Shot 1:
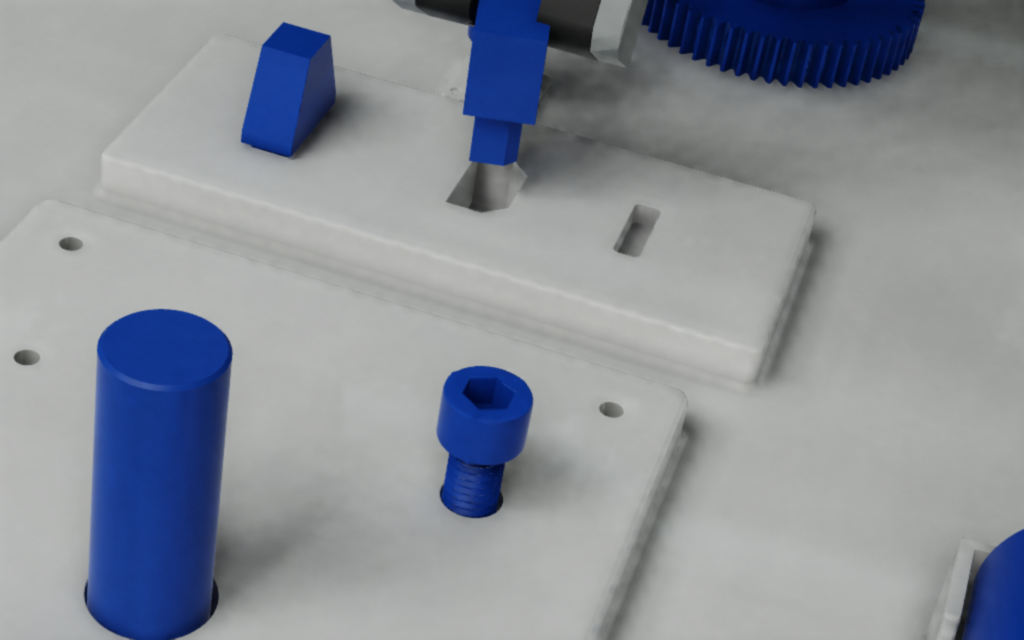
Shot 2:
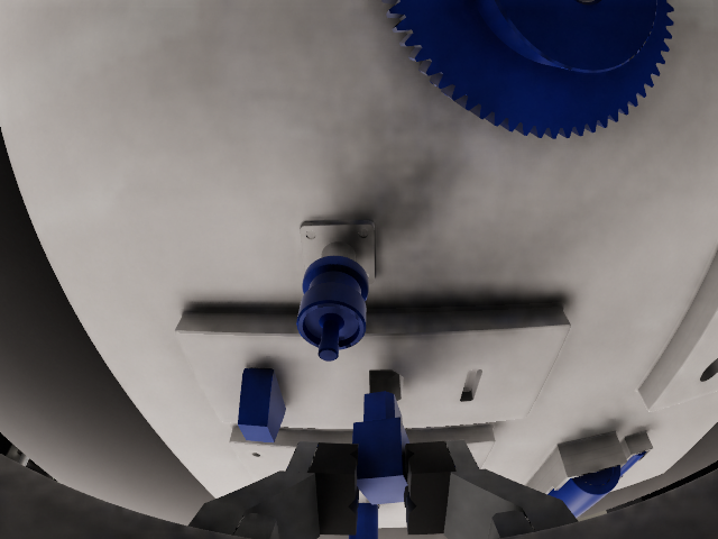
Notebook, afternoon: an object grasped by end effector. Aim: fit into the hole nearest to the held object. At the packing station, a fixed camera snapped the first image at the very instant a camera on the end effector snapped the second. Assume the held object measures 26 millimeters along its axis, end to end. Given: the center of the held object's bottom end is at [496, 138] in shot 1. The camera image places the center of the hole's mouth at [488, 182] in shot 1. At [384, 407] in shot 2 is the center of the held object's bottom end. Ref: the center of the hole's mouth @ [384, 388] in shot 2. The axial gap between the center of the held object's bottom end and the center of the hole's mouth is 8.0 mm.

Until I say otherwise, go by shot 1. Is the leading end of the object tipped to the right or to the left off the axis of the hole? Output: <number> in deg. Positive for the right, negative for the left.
1
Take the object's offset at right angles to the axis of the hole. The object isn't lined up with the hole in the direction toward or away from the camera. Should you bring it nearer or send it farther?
Nearer
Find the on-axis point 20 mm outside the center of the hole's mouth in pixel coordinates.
[504, 82]
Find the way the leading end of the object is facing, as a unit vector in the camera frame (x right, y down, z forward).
[-0.13, 0.79, 0.60]
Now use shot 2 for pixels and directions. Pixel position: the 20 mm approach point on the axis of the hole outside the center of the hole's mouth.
[386, 445]
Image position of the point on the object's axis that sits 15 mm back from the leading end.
[385, 453]
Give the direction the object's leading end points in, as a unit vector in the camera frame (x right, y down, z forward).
[0.03, -0.59, 0.81]
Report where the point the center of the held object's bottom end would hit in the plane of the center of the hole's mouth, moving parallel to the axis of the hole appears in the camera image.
[383, 385]
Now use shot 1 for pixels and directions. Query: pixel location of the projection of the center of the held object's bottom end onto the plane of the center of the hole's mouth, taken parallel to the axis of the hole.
[489, 177]
